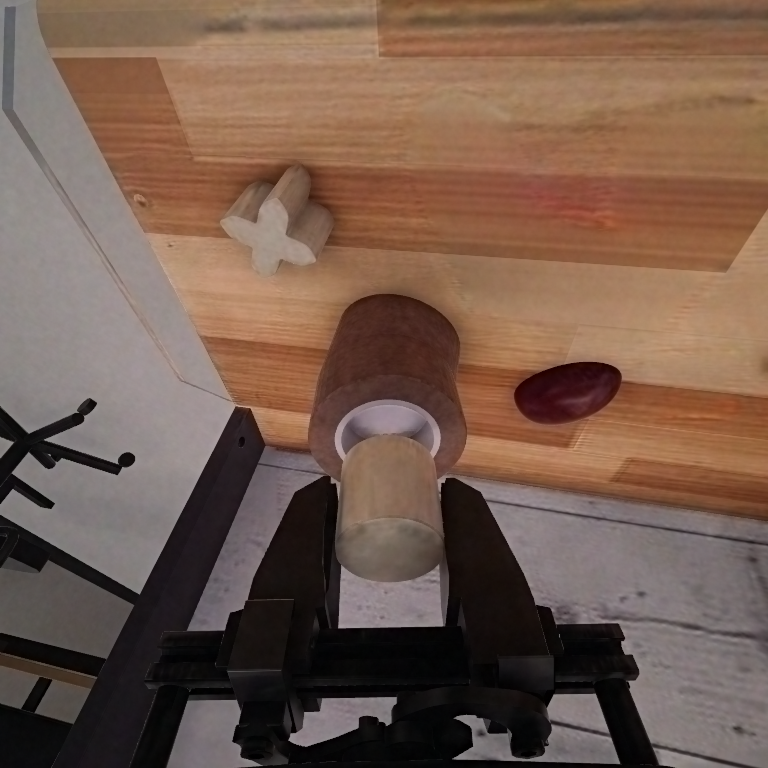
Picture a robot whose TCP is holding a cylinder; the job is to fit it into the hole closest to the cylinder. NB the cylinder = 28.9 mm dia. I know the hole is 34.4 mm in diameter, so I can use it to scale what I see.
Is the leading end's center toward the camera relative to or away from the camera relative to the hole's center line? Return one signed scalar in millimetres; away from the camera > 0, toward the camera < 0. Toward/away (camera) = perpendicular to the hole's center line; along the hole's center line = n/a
-11

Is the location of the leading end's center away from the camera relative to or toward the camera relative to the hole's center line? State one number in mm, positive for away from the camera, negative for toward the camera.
-11

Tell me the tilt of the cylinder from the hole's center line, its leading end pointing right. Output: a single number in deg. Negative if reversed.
1

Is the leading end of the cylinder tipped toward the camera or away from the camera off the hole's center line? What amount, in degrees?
0°

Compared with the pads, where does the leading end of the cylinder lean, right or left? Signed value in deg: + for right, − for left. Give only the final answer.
0
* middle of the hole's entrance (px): (387, 441)
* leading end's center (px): (388, 468)
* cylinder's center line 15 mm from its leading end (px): (389, 506)
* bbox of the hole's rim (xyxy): [341, 404, 434, 473]
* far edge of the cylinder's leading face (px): (389, 498)
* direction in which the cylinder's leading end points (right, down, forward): [-0.01, -0.58, 0.82]
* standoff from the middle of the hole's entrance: 24 mm
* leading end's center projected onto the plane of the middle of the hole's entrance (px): (386, 418)
